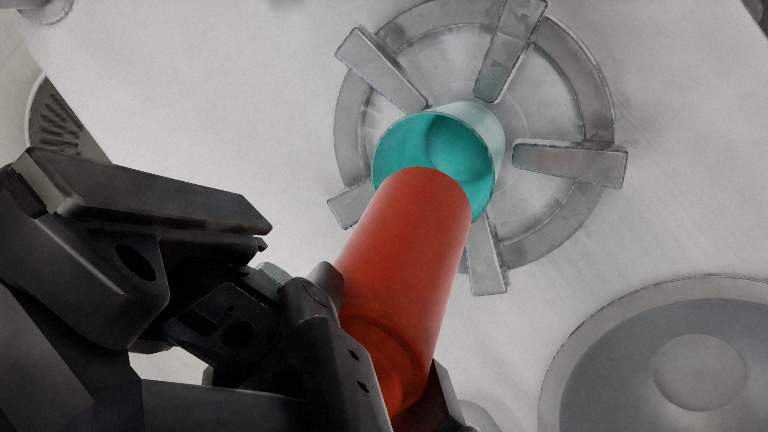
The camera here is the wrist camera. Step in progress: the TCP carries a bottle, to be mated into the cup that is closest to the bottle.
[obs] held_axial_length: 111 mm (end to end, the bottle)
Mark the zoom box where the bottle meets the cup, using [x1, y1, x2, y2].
[240, 60, 560, 380]
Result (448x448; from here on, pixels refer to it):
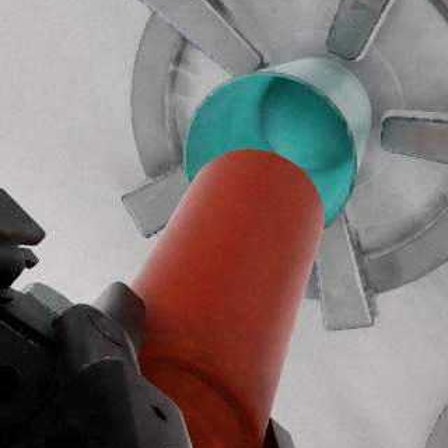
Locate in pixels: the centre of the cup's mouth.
[267, 161]
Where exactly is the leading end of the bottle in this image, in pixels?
[254, 213]
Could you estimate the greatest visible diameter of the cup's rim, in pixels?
171
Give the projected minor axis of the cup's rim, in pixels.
161
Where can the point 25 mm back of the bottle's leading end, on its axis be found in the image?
[233, 262]
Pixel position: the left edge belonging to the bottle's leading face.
[187, 208]
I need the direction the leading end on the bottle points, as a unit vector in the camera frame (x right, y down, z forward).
[0.24, -0.45, 0.86]
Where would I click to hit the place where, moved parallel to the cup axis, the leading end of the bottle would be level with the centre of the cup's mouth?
[275, 190]
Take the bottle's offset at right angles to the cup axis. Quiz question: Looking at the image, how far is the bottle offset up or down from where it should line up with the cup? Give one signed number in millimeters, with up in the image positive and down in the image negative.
-7.8 mm
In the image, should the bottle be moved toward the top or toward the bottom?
Top
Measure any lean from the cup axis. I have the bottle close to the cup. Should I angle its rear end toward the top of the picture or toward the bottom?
Top
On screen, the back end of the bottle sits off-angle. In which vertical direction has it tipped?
Down
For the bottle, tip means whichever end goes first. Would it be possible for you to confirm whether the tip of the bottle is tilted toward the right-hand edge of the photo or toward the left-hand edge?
It is tilted toward the left-hand edge.
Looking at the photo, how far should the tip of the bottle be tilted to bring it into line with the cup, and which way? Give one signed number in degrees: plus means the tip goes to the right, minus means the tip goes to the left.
3°
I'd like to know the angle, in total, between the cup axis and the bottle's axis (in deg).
11
